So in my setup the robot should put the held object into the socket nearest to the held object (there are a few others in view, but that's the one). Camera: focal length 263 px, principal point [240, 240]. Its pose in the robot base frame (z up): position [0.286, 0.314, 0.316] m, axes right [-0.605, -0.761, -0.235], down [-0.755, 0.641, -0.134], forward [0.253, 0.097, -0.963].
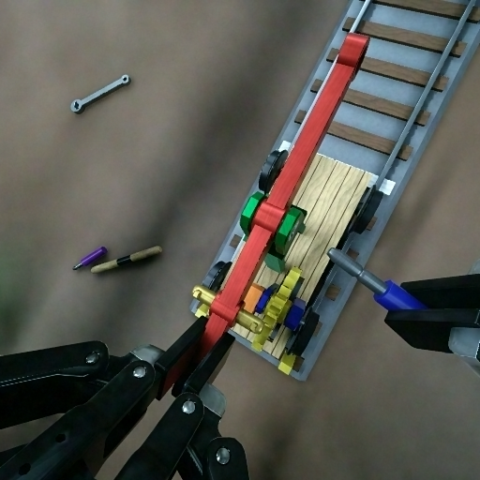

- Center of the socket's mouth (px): [293, 230]
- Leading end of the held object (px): [329, 250]
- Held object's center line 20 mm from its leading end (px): [362, 275]
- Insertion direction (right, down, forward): [-0.86, -0.44, 0.26]
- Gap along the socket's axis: 0.0202 m
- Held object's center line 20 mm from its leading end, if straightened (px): [368, 269]
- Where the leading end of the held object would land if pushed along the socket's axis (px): [292, 233]
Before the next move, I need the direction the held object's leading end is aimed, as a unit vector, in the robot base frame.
[0.96, 0.22, 0.17]
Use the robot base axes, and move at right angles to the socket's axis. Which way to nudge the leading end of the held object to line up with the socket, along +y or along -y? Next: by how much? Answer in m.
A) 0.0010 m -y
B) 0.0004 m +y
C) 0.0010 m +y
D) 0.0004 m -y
A
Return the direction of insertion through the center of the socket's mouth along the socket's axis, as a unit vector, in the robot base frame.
[0.92, 0.40, 0.01]
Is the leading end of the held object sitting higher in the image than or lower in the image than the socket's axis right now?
Lower
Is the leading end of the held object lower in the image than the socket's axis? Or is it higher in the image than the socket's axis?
Lower
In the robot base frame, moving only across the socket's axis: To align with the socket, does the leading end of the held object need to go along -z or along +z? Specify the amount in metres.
Hard to tell from this view: probably between 0.0040 m -z and 0.0100 m +z. I'd look again from closer, or from another side.
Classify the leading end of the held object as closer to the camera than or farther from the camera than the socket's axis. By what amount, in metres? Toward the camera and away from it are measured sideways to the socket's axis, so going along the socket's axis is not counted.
Hard to tell from this view: probably between 0.0020 m closer and 0.0190 m farther. A closer look or another angle would help.
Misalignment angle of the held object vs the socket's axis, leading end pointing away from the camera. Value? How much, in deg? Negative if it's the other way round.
-8
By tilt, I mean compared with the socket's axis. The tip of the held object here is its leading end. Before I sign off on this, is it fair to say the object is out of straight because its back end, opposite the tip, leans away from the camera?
Yes
